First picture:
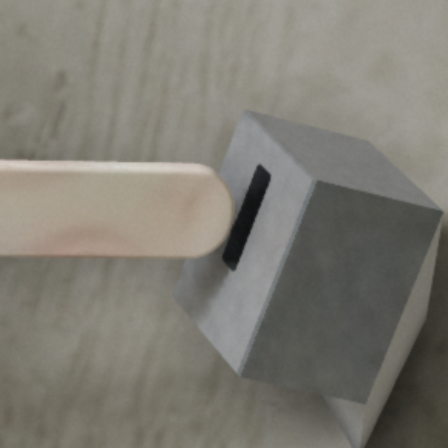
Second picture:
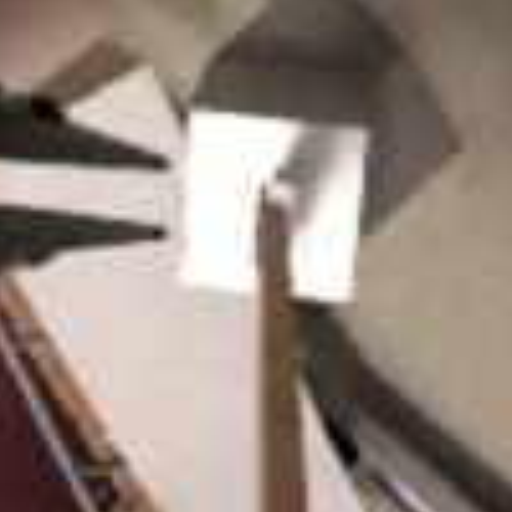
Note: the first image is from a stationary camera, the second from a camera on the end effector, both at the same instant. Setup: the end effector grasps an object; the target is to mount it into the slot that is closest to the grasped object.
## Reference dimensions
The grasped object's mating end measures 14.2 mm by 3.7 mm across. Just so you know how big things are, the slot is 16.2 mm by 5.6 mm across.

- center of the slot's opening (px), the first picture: (246, 217)
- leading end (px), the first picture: (231, 211)
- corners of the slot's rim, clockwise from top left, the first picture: (258, 162), (272, 175), (234, 273), (221, 258)
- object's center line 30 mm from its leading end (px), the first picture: (36, 209)
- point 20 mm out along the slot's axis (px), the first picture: (128, 189)
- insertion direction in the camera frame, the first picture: [0.89, 0.20, 0.41]
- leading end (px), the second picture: (271, 237)
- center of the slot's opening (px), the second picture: (273, 227)
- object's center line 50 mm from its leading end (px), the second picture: (273, 324)
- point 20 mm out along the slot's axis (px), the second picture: (258, 287)
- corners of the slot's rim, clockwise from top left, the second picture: (259, 181), (294, 185), (287, 273), (253, 269)
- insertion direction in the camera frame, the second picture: [0.07, -0.41, 0.91]
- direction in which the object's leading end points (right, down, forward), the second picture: [-0.06, -0.17, 0.98]
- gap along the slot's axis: 3 mm
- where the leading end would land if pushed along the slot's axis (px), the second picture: (273, 230)
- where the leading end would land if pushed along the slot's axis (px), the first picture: (247, 215)
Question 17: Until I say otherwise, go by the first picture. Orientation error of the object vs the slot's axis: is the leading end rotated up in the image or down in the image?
up
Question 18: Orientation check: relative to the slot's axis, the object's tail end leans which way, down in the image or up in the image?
down
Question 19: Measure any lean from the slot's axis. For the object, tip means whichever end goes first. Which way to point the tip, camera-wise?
Away from the camera.
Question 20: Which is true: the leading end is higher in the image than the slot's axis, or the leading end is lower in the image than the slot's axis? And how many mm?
0 mm
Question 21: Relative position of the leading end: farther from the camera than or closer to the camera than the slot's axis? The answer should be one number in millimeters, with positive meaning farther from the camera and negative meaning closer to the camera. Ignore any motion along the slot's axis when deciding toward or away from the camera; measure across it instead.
0
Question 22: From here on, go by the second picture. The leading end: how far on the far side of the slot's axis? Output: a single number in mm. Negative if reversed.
0
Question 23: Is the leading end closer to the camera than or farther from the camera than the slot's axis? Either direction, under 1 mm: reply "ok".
ok
